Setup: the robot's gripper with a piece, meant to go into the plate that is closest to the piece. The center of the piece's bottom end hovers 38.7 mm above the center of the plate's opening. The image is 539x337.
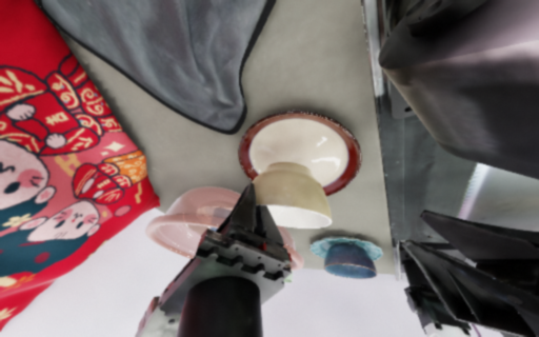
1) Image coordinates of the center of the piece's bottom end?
(288, 173)
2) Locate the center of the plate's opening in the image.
(295, 166)
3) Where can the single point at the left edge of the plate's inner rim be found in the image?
(240, 160)
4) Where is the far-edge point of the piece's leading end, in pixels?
(287, 183)
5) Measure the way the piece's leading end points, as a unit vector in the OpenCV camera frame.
[0.14, -0.88, 0.46]
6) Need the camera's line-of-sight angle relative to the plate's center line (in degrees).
45.8°
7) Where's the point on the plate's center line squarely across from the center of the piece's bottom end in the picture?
(293, 184)
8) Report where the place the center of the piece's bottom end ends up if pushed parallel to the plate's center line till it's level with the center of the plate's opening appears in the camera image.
(290, 156)
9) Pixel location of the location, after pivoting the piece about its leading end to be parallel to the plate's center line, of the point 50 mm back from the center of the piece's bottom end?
(284, 202)
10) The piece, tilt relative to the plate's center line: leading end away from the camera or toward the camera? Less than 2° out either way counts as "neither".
Toward
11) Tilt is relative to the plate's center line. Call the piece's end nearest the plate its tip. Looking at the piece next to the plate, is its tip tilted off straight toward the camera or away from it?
Its tip is tilted off toward the camera.
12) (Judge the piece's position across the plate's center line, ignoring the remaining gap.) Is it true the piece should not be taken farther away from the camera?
No
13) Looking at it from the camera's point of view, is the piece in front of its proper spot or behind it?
front
